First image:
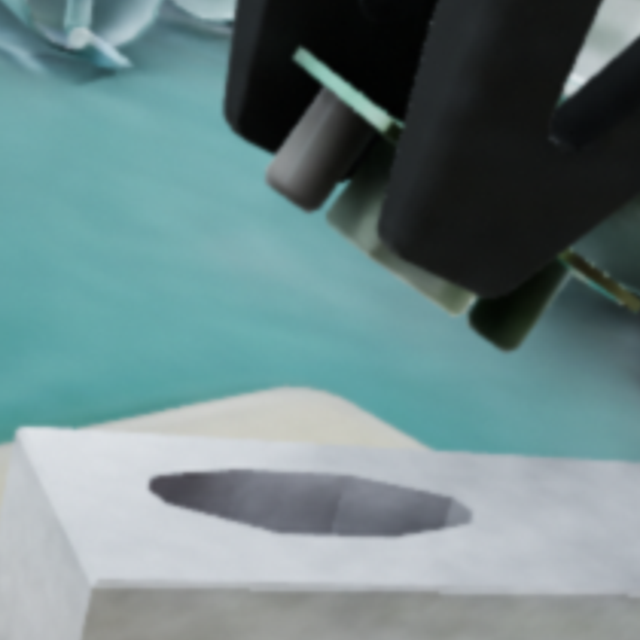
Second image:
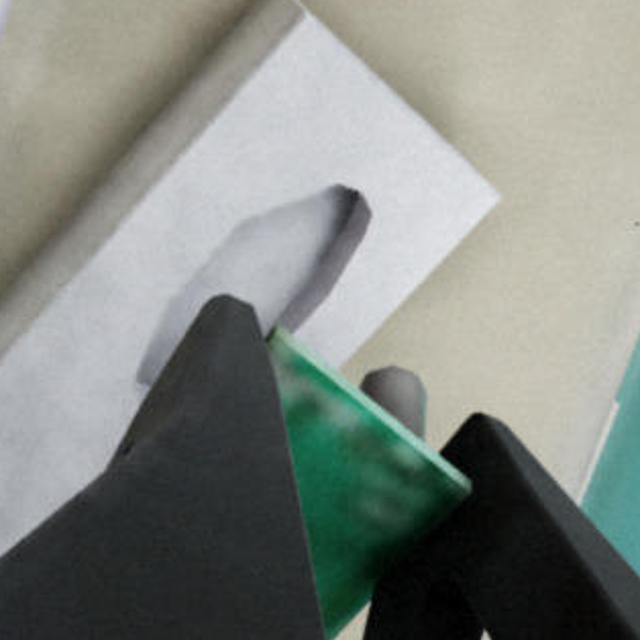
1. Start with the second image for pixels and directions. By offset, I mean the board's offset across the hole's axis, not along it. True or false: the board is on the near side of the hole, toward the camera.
False
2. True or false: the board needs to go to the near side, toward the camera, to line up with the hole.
True
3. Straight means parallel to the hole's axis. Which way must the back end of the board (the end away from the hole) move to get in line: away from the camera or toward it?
Toward it
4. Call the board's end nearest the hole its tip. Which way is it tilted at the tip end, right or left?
right
